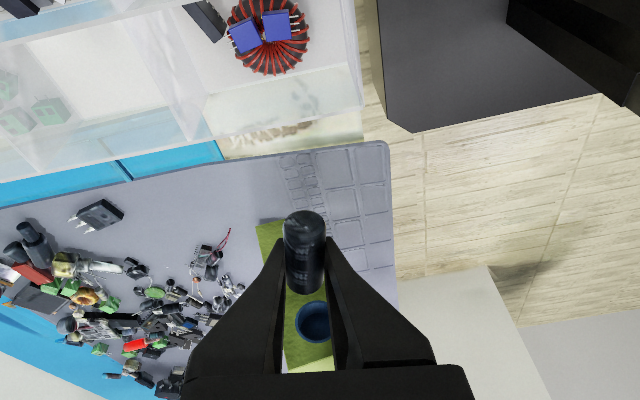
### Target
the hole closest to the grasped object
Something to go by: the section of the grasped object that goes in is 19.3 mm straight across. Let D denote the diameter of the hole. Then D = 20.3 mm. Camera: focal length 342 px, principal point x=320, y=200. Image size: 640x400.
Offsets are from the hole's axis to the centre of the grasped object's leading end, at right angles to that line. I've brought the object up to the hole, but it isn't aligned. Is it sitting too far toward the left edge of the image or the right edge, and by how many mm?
The left edge, 3.3 mm
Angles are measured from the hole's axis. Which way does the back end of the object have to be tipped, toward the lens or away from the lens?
Toward the lens
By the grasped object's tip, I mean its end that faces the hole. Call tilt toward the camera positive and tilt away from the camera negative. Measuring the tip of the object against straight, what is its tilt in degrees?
+5°
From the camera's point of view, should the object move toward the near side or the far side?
Toward the near side.
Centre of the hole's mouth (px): x=317, y=320
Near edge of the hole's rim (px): x=320, y=340
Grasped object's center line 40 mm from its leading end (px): x=303, y=223
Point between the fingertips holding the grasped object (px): x=304, y=246
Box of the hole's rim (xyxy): [297, 302, 337, 340]
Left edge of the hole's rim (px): x=297, y=324
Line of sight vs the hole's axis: 26°
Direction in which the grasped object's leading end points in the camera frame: [-0.02, 0.77, 0.63]
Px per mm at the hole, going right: 2.0
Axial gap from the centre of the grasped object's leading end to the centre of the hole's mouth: 15.7 mm
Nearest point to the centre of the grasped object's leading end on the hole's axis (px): x=315, y=305
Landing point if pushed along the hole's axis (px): x=307, y=296
